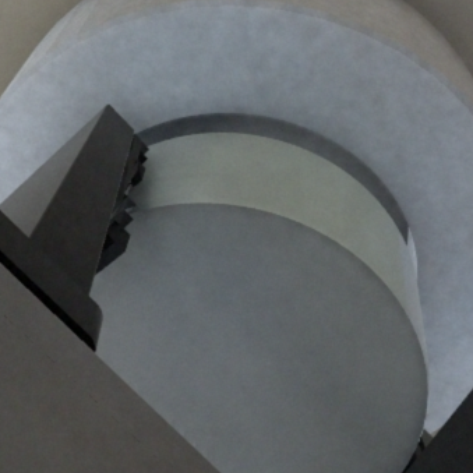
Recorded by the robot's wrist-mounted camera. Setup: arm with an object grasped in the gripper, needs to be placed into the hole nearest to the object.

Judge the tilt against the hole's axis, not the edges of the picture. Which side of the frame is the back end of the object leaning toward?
Left
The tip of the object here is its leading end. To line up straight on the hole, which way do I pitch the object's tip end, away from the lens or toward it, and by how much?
Toward the lens, 4°
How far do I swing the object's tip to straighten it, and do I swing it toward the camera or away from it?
4°, toward the camera
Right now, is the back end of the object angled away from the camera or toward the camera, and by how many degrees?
Toward the camera, 4 degrees
